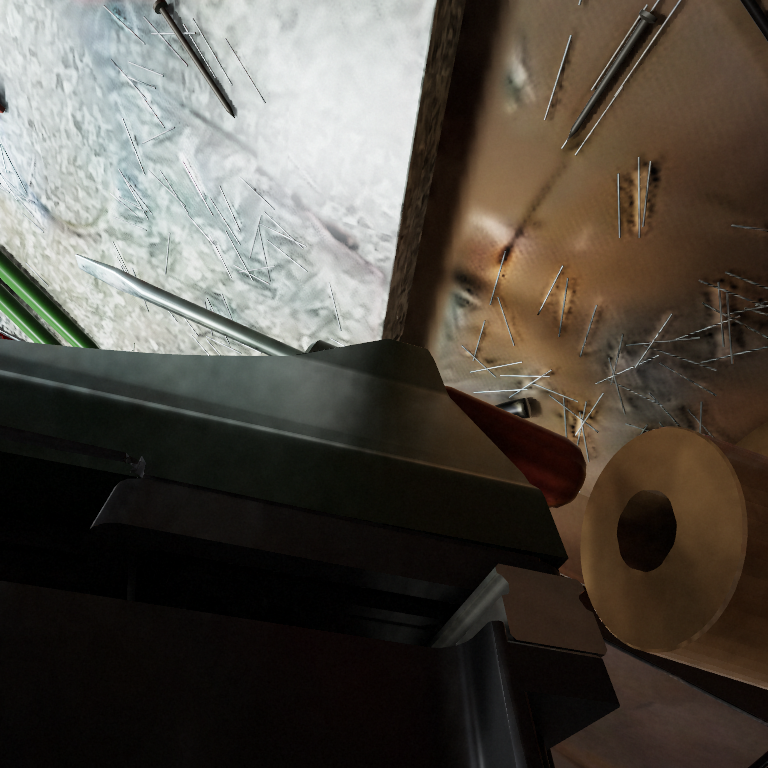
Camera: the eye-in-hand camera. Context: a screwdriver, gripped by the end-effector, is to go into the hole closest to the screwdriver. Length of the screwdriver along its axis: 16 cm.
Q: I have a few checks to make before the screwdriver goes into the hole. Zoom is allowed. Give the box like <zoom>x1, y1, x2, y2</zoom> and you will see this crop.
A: <zoom>390, 340, 670, 620</zoom>
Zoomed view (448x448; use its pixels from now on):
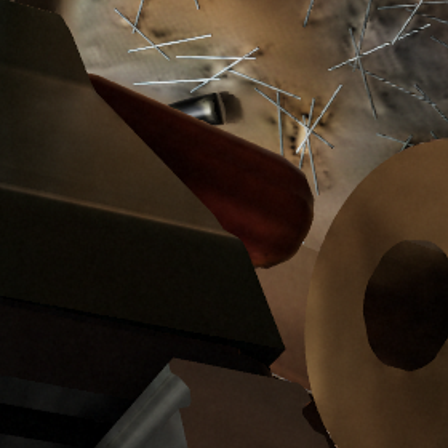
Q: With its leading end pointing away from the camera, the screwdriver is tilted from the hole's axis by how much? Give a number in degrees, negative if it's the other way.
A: -8.2
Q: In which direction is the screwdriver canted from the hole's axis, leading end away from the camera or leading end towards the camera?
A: towards
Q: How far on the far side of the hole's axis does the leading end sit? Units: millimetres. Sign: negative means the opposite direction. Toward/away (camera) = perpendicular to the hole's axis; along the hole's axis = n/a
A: 6.4
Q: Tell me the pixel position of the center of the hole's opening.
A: (406, 302)
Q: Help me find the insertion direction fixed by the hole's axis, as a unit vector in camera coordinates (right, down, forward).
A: [0.94, 0.32, 0.08]
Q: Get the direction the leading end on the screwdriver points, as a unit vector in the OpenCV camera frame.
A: [0.91, 0.40, -0.08]
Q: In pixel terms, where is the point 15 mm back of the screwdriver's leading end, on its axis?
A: (218, 192)
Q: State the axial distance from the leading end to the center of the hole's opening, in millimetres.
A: 17.5
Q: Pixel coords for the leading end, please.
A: (299, 229)
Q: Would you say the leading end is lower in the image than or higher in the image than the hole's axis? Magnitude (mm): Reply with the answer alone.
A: 6.0 mm higher
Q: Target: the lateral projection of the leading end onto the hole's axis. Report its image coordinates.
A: (310, 270)
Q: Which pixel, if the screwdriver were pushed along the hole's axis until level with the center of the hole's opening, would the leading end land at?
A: (391, 259)
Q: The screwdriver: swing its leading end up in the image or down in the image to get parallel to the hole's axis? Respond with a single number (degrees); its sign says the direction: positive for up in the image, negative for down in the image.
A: 5.7
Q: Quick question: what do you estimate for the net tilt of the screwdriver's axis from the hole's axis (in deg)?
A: 10.0
